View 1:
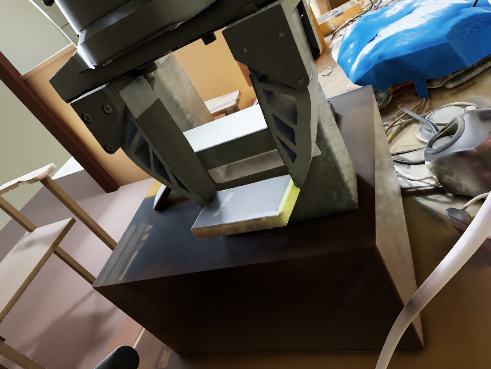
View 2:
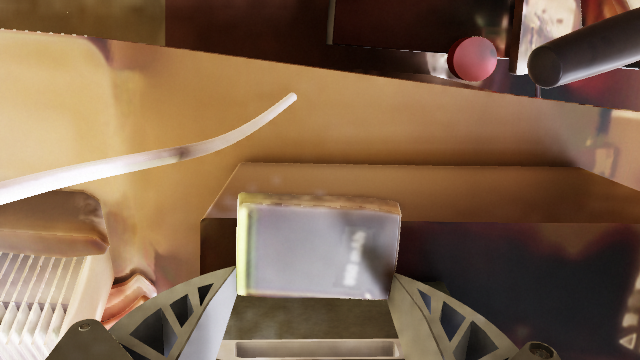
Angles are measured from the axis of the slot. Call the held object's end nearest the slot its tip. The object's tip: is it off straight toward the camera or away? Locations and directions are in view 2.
Away, by 7°.
